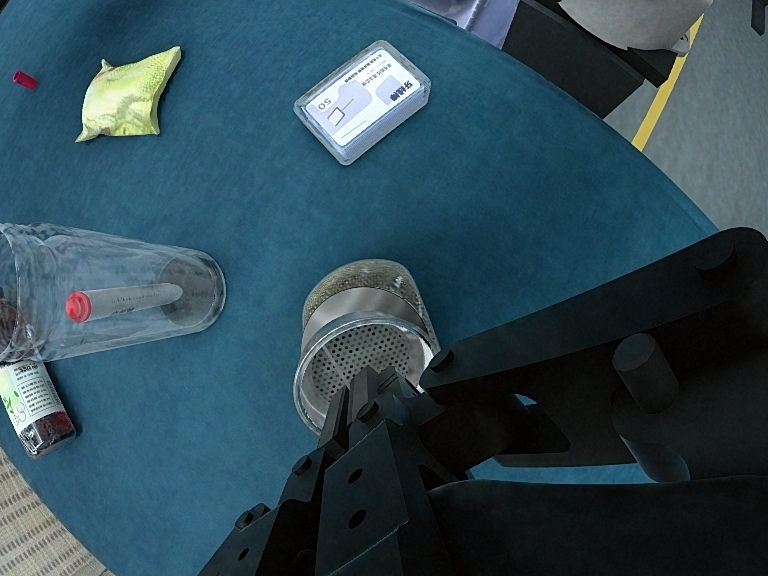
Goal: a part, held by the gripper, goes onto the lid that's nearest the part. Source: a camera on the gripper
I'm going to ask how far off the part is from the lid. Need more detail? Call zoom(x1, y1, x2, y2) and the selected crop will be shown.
zoom(140, 210, 440, 510)
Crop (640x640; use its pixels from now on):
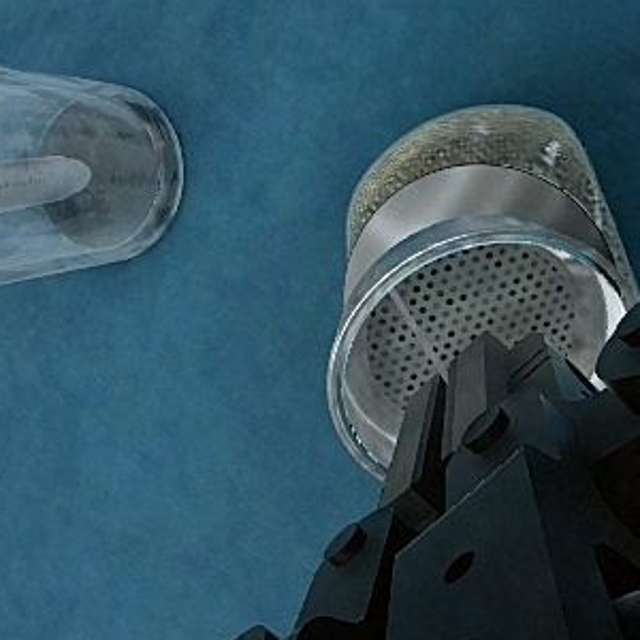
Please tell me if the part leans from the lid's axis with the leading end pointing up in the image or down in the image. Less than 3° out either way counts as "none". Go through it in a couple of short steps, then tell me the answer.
Leading end at x=473, y=336
10 mm back along its center line: x=487, y=367
If it were straight, that would be at x=465, y=349
The difference has a component of 19.4 px down in the image
At about 6.16 px/mm, that's 19.4 / 6.16 = 3.1 mm
Its back end leans asin(3.1 / 10) = 18° that way, so its leading end points up in the image
Final answer: Up
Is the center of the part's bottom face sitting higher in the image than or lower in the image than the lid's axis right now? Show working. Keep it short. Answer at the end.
Leading end at x=473, y=336, lid at x=479, y=304
Gap along the axis ≈ 46.3 mm
Pushed straight on, it lands at x=497, y=294
Its miss has a component of 10.1 px up in the image
Scale that way ≈ 4.39 px/mm
Offset = 10.1 / 4.39 = 2.3 mm
Final answer: Higher
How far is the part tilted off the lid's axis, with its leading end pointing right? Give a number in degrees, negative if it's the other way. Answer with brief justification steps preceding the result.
Leading end at x=473, y=336
10 mm back along its center line: x=487, y=367
If it were straight, that would be at x=465, y=349
The difference has a component of 21.1 px right
At about 6.34 px/mm, that's 21.1 / 6.34 = 3.3 mm
Its back end leans asin(3.3 / 10) = 19° that way, so its leading end points left
Final answer: -19
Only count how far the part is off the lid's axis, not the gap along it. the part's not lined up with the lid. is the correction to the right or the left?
to the left
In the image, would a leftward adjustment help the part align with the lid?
Yes
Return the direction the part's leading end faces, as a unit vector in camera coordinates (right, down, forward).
[-0.28, -0.31, 0.91]
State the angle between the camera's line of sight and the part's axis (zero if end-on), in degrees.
33°
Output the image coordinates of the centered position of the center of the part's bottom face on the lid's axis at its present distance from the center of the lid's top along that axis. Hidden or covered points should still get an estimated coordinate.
x=449, y=349
